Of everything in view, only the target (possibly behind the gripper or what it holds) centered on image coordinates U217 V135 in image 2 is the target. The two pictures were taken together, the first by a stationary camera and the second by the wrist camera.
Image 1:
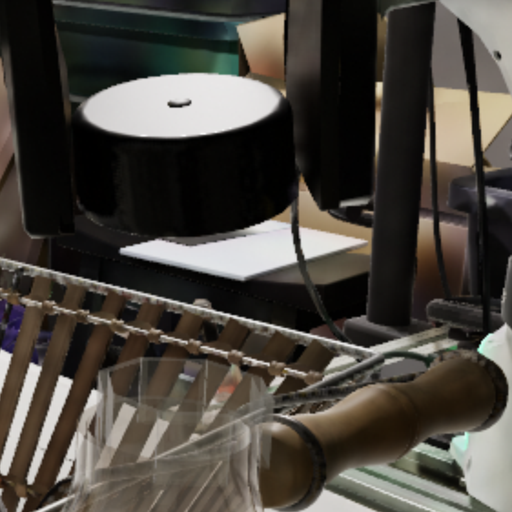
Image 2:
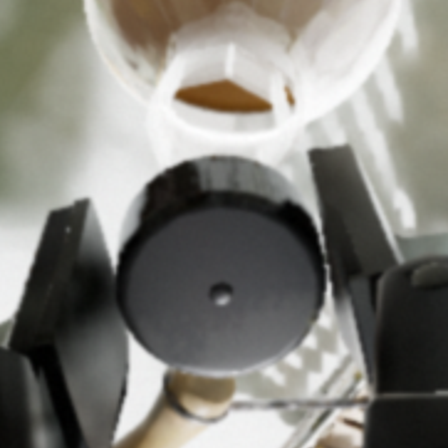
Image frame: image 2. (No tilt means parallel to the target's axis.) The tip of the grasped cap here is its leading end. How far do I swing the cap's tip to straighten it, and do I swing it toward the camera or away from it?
11.0°, toward the camera

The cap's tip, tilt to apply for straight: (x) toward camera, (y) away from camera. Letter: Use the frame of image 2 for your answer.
x

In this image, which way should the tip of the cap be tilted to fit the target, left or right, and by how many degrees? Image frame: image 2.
Right, 3.0 degrees

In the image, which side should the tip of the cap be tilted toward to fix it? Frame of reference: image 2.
Right

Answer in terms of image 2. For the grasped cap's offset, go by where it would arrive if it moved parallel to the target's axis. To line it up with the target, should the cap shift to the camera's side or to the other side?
the camera's side

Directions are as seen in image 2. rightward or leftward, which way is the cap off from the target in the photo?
rightward
